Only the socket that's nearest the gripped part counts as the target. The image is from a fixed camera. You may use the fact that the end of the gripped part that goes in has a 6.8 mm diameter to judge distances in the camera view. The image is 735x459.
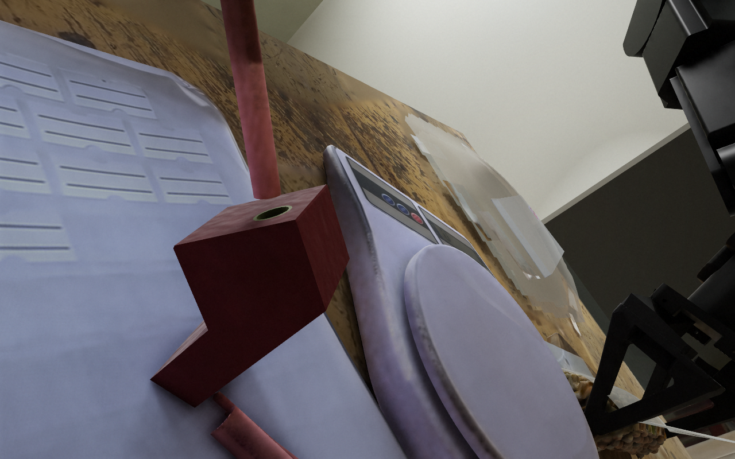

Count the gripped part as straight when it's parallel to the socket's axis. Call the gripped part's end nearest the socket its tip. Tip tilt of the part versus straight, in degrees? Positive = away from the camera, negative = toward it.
+6°

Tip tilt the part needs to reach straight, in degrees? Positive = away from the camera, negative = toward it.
-6°

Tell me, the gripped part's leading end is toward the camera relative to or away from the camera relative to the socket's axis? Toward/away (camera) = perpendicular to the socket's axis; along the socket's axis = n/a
away

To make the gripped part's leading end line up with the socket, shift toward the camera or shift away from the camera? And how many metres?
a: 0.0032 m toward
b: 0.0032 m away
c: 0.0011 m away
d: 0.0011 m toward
a

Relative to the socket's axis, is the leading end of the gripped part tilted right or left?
left

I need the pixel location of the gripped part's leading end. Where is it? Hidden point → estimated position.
(268,199)

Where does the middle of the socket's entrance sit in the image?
(272,213)

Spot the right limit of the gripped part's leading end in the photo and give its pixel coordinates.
(282,196)

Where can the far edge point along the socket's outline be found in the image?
(271,209)

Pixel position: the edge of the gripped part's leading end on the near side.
(269,202)

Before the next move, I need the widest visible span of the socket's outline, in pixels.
34 px

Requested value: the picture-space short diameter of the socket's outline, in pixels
7 px

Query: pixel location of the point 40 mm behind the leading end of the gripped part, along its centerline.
(240,22)

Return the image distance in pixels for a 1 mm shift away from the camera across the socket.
0.9

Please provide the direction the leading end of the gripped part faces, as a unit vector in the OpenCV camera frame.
[0.07, 0.93, 0.36]

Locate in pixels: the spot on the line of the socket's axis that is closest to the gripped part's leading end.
(268,201)

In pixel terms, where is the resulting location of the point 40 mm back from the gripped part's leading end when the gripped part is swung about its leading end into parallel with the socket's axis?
(209,29)

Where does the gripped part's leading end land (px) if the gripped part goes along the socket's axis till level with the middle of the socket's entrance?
(272,210)
